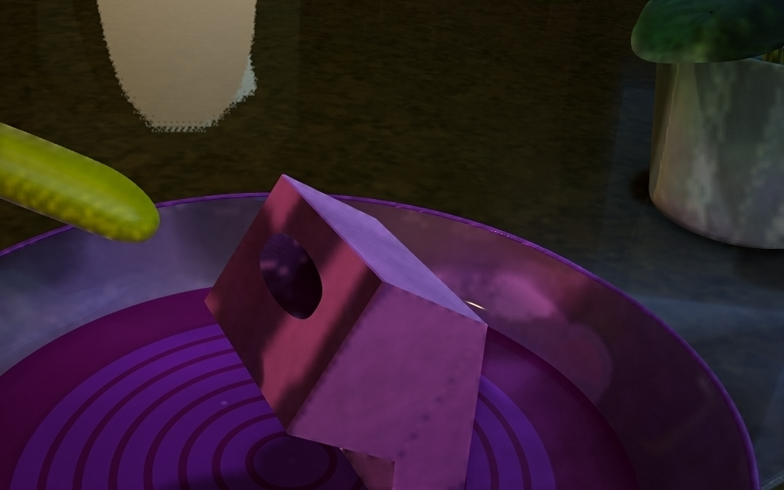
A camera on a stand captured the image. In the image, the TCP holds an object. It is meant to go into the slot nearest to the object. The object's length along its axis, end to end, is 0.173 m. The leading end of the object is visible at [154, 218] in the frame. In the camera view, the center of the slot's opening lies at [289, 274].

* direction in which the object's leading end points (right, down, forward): [0.70, 0.32, 0.64]
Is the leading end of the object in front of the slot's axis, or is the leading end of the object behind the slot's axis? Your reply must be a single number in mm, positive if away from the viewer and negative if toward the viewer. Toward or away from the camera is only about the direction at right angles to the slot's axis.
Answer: 7.4
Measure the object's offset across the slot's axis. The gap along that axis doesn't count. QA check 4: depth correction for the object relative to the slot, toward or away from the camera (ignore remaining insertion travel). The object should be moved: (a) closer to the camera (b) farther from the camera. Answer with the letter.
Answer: a
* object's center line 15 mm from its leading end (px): [78, 189]
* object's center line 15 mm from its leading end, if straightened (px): [78, 188]
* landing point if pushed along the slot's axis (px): [270, 264]
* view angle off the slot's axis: 55.7 degrees
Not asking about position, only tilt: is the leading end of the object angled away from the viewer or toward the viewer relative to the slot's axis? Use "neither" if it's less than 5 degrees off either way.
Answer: neither
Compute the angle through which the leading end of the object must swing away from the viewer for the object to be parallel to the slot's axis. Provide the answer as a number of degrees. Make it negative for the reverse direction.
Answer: -0.5
